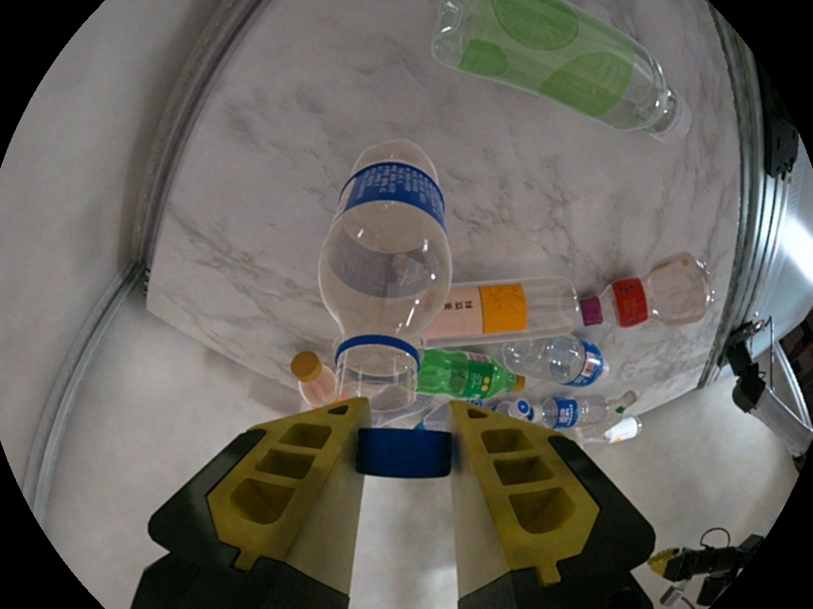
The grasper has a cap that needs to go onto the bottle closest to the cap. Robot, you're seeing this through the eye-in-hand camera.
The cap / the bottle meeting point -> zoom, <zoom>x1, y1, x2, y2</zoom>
<zoom>310, 330, 550, 570</zoom>
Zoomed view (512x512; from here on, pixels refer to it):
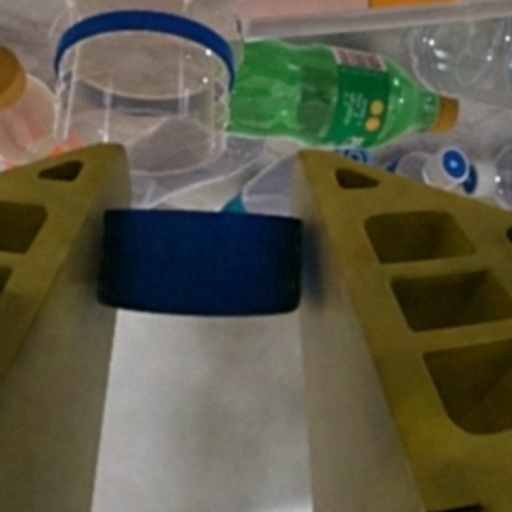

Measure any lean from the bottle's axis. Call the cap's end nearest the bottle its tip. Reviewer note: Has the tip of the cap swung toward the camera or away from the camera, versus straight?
The tip has swung 11° toward the camera.

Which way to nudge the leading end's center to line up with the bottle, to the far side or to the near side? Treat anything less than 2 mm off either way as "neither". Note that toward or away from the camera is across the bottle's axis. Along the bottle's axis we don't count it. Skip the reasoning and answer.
neither

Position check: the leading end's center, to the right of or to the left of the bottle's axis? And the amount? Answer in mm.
Right, 9.0 mm

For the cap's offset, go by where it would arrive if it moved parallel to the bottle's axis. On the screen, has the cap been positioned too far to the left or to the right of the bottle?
It has been positioned too far to the right.

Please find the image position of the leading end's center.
(199, 220)

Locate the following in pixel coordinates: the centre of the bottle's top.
(139, 146)

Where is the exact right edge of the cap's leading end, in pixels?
(302, 222)

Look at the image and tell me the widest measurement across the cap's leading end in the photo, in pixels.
210 px

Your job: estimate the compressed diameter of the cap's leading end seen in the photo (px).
17 px

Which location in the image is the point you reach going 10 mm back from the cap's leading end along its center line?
(196, 291)

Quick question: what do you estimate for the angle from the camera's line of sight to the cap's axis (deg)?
85 degrees

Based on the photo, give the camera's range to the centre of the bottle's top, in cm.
9.2 cm

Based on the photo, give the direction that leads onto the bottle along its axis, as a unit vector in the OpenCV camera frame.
[0.02, -0.75, 0.66]

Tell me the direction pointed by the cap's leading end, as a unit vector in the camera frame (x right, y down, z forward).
[0.04, -0.87, 0.50]

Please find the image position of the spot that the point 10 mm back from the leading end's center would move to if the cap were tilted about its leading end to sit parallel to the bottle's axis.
(197, 290)

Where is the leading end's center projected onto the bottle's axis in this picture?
(133, 218)

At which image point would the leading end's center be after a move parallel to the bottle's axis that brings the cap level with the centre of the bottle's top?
(201, 147)
